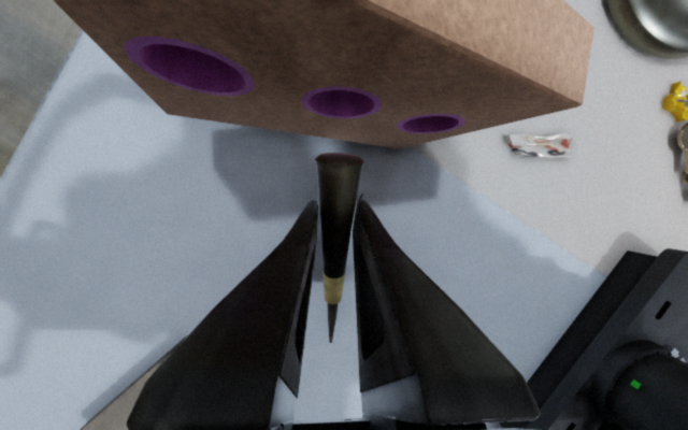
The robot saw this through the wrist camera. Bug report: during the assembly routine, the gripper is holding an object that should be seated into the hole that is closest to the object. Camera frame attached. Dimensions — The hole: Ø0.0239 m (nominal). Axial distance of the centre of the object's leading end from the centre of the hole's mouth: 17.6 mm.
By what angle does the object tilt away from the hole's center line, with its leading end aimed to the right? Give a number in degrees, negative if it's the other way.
+0.9
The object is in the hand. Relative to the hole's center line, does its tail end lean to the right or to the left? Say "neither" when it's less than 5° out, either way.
neither
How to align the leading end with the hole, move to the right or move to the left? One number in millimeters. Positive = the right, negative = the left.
-0.1
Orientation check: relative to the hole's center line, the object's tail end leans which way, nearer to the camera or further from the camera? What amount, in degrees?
Further, 18.0°
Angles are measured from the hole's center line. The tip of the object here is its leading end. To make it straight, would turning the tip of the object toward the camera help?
No
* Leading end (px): (340, 154)
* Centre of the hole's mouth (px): (341, 105)
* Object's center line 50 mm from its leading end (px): (334, 263)
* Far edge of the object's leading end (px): (340, 151)
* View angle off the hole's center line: 69.7°
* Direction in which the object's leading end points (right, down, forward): [0.06, -0.91, -0.41]
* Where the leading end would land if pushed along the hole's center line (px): (341, 104)
